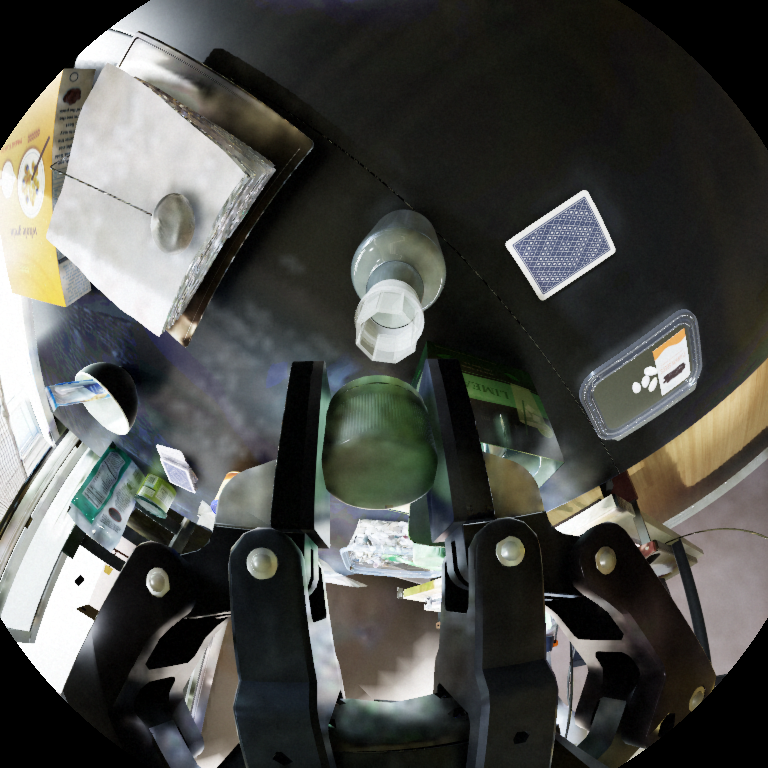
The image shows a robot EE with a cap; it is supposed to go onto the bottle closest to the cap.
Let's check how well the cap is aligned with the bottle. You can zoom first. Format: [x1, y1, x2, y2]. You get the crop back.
[240, 240, 500, 500]
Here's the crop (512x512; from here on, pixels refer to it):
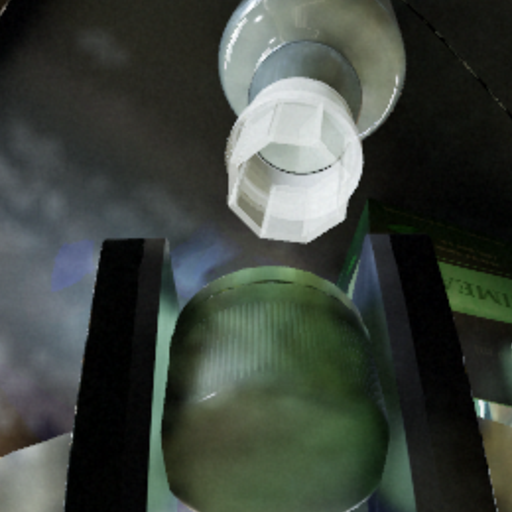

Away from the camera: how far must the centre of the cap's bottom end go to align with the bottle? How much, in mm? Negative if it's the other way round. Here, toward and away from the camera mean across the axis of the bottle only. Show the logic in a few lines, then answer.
Leading end at [269, 348], bottle at [288, 190]
Gap along the axis ≈ 29.4 mm
Pushed straight on, it lands at [289, 224]
Its miss has a component of 33.2 px further from the camera
Scale that way ≈ 5.24 px/mm
Offset = 33.2 / 5.24 = 6.3 mm
Answer: -6.3

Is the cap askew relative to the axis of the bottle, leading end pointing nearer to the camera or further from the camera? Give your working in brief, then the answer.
Leading end at [269, 348]
20 mm back along its center line: [275, 470]
If it were straight, that would be at [248, 478]
The difference has a component of 11.0 px nearer to the camera
At about 5.23 px/mm, that's 11.0 / 5.23 = 2.1 mm
Its rear end leans asin(2.1 / 20) = 6° that way, so its leading end points further from the camera
Answer: further

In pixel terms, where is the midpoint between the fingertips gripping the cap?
[266, 284]

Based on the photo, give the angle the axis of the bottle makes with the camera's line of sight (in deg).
30

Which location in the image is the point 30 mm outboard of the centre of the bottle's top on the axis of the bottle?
[265, 313]

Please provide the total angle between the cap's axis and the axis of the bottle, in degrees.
10
